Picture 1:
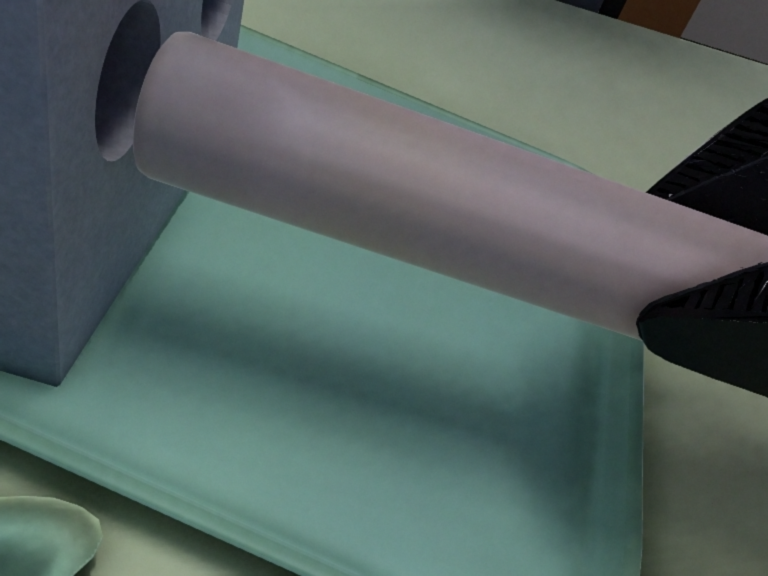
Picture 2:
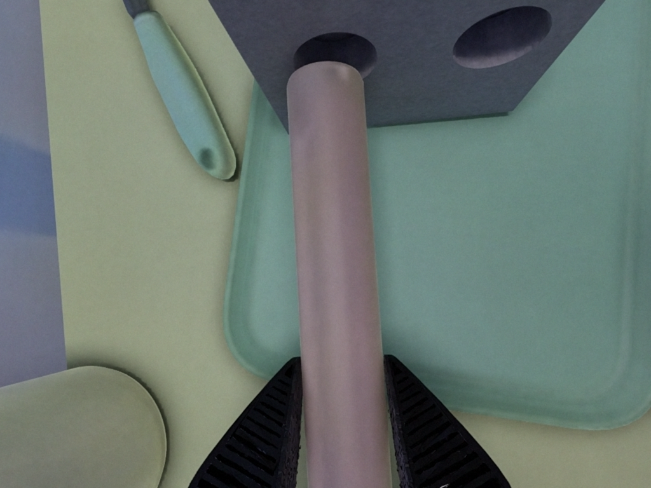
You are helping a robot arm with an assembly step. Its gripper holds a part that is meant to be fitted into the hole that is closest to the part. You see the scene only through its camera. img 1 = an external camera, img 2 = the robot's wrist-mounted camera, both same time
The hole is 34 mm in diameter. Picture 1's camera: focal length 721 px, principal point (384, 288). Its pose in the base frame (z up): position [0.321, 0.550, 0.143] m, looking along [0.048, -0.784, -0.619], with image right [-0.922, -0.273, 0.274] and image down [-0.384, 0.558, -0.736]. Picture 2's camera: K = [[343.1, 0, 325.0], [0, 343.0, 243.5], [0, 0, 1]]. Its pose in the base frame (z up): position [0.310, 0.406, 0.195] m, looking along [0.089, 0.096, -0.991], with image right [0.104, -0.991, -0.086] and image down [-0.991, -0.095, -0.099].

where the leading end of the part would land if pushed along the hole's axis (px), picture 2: (323, 63)
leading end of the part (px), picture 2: (324, 81)
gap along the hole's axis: 0.007 m
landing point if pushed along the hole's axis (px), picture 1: (121, 90)
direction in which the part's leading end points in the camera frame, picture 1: [-0.95, -0.31, -0.09]

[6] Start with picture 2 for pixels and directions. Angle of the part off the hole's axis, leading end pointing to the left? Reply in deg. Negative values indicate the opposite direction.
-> 1

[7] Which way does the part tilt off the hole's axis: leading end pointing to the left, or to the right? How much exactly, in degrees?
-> left, 1°
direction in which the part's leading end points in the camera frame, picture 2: [-0.06, -1.00, 0.08]
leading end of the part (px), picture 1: (157, 102)
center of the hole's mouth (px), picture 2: (335, 62)
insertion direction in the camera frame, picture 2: [-0.05, -0.99, 0.10]
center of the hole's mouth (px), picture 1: (130, 83)
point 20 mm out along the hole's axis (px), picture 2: (337, 111)
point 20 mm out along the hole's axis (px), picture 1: (222, 113)
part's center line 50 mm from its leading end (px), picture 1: (388, 180)
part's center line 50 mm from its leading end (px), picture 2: (332, 206)

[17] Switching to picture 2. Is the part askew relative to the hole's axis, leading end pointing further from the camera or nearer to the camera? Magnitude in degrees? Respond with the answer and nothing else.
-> nearer, 1°
